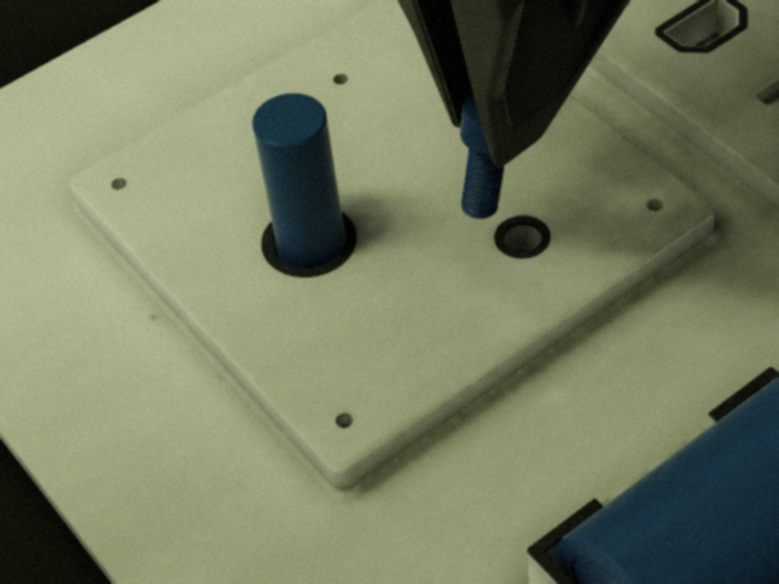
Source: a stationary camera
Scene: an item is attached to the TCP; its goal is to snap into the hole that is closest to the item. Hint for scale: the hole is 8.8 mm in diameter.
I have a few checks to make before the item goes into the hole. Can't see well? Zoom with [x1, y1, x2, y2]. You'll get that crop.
[370, 140, 590, 360]
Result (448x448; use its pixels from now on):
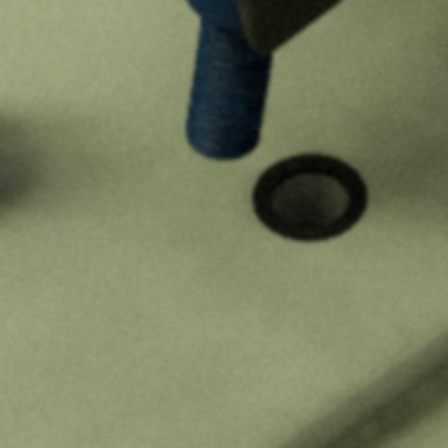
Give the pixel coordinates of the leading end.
(222, 135)
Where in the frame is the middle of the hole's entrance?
(309, 197)
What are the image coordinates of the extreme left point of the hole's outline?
(270, 198)
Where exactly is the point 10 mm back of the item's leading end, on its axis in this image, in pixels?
(231, 66)
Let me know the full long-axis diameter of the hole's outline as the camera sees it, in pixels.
78 px
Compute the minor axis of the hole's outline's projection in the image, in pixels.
60 px
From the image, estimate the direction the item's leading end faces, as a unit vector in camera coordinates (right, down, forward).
[-0.06, 0.70, 0.71]
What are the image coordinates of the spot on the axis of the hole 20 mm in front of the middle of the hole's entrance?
(307, 77)
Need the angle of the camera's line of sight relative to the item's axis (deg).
48 degrees
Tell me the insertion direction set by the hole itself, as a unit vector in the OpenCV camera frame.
[0.08, 0.62, 0.78]
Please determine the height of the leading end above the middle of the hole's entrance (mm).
13.9 mm
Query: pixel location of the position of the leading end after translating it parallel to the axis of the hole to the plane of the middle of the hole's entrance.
(226, 217)
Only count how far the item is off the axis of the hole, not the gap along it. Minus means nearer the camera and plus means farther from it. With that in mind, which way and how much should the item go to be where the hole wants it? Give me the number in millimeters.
+2.5 mm
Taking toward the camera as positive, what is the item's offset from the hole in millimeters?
2.5 mm
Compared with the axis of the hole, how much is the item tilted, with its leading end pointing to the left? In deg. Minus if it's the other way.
+8
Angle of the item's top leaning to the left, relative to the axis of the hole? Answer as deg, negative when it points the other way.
-8
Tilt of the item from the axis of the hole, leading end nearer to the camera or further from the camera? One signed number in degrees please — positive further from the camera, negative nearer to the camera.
-7
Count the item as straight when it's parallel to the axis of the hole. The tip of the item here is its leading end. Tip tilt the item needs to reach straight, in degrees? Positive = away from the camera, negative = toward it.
+7°
